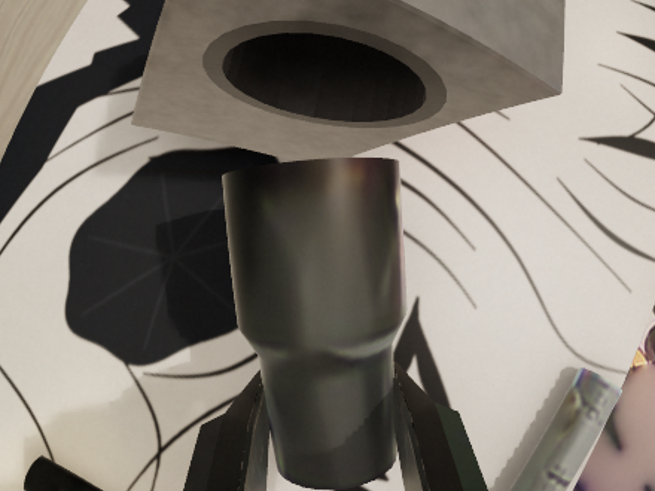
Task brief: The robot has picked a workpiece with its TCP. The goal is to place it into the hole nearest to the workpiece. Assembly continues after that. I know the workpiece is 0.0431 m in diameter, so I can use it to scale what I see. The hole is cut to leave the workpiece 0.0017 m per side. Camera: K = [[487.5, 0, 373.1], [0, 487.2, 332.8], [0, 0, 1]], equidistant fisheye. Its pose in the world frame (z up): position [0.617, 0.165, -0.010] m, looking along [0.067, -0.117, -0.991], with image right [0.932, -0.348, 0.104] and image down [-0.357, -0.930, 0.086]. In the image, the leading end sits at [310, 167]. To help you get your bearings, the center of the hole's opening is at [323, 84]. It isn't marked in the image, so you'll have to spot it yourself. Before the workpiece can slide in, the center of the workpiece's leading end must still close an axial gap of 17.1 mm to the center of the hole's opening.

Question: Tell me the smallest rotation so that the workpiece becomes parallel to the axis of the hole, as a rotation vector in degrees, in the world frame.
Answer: [-9, 5, -14]

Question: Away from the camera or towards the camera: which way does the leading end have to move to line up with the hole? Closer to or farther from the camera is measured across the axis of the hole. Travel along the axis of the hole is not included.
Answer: towards

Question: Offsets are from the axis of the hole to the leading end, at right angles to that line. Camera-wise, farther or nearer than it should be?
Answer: Farther

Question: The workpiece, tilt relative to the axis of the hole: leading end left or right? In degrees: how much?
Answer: left, 14°

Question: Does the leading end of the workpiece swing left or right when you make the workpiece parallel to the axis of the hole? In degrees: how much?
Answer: right, 14°

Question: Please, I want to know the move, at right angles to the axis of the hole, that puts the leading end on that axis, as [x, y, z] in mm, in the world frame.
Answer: [0.0, 0.0, 12.6]

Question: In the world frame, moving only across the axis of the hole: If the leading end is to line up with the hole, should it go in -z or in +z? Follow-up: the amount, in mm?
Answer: +z, 13 mm

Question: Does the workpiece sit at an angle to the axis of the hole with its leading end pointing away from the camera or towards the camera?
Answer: towards

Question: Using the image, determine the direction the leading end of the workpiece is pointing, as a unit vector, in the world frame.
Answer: [0.27, 0.95, 0.18]

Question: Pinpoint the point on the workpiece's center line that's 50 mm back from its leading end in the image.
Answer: [327, 363]

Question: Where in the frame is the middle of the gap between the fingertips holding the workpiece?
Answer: [328, 372]

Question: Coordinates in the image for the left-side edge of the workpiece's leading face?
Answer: [222, 176]

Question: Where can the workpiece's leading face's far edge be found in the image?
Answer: [306, 174]

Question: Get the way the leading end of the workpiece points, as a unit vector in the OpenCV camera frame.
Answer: [-0.06, -0.96, -0.27]

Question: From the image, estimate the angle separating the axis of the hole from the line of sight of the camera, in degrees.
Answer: 66°

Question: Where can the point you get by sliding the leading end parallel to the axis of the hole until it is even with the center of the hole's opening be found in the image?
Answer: [322, 104]
